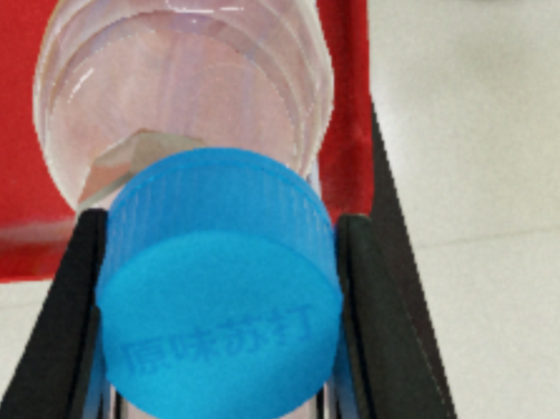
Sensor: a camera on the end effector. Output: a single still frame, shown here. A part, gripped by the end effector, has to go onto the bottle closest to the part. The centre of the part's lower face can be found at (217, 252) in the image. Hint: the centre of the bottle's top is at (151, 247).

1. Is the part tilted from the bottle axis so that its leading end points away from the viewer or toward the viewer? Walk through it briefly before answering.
Leading end at (217, 252)
10 mm back along its center line: (218, 295)
If it were straight, that would be at (213, 292)
The difference has a component of 2.5 px away from the viewer
At about 6.77 px/mm, that's 2.5 / 6.77 = 0.4 mm
Its rear end leans asin(0.4 / 10) = 2° that way, so its leading end points toward the viewer
Answer: Toward

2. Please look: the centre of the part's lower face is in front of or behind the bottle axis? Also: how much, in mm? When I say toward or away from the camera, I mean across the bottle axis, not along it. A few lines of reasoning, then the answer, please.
Leading end at (217, 252), bottle at (151, 247)
Gap along the axis ≈ 14.9 mm
Pushed straight on, it lands at (221, 202)
Its miss has a component of 55.2 px toward the viewer
Scale that way ≈ 5.89 px/mm
Offset = 55.2 / 5.89 = 9.4 mm
Answer: In front, 9.4 mm

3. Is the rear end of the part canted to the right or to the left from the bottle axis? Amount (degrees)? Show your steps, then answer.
Leading end at (217, 252)
10 mm back along its center line: (218, 295)
If it were straight, that would be at (213, 292)
The difference has a component of 4.8 px to the right
At about 8.0 px/mm, that's 4.8 / 8.0 = 0.6 mm
Its rear end leans asin(0.6 / 10) = 3° that way, so its leading end points to the left
Answer: Right, 3°

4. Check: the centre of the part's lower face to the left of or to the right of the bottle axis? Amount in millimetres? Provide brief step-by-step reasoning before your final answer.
Leading end at (217, 252), bottle at (151, 247)
Gap along the axis ≈ 14.9 mm
Pushed straight on, it lands at (221, 202)
Its miss has a component of 62.3 px to the right
Scale that way ≈ 6.7 px/mm
Offset = 62.3 / 6.7 = 9.3 mm
Answer: Right, 9.3 mm

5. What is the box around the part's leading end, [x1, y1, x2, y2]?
[99, 146, 334, 344]

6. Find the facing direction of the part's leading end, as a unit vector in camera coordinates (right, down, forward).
[-0.02, -0.57, 0.82]

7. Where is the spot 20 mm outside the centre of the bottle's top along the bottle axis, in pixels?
(136, 320)

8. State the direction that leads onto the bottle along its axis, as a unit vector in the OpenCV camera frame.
[0.03, -0.53, 0.85]
